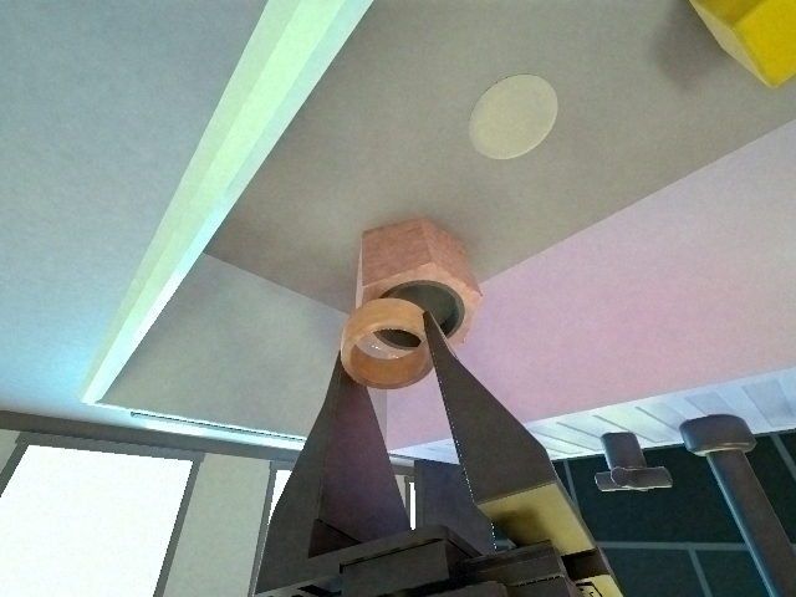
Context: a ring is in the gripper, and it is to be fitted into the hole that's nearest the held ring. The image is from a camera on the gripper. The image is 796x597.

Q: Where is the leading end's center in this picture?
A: [388, 333]

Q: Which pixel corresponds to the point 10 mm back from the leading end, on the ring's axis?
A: [389, 348]

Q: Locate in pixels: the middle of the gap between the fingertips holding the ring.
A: [391, 337]

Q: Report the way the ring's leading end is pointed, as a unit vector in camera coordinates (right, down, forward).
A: [-0.05, -0.59, 0.81]

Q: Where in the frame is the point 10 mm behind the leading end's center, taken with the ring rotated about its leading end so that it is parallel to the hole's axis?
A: [390, 349]

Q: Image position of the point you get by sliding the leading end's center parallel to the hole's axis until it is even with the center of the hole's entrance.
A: [386, 314]

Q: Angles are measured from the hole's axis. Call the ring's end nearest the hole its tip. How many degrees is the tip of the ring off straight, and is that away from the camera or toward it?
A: 4°, away from the camera

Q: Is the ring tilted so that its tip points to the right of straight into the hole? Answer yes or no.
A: yes

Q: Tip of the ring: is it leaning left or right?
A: Right.

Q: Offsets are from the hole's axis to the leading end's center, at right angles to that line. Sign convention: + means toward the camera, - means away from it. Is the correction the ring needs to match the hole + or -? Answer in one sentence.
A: The correction is -.

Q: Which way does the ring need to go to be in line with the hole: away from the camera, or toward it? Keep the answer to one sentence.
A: It needs to go away from the camera.
